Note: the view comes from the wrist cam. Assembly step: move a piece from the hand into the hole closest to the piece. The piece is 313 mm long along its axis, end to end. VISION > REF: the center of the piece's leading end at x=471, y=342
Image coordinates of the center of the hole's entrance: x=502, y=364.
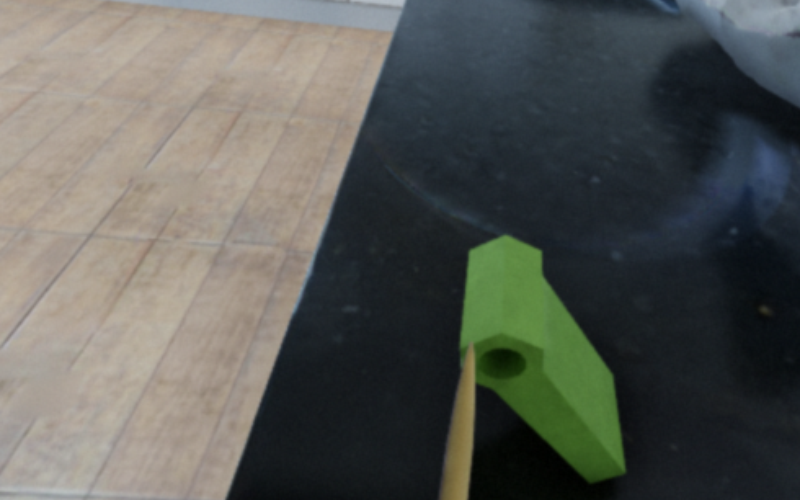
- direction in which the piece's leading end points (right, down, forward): [0.00, -0.51, 0.86]
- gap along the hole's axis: 1.4 mm
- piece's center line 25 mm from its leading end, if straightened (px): x=460, y=471
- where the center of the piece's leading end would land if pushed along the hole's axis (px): x=471, y=336

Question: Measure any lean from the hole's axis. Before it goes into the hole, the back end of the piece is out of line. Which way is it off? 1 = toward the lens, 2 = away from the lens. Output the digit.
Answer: 1

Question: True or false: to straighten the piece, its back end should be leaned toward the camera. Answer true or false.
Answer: false

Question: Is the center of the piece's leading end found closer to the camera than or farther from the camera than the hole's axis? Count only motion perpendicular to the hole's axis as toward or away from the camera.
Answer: closer

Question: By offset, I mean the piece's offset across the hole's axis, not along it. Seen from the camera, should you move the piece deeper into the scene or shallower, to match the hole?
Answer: Deeper
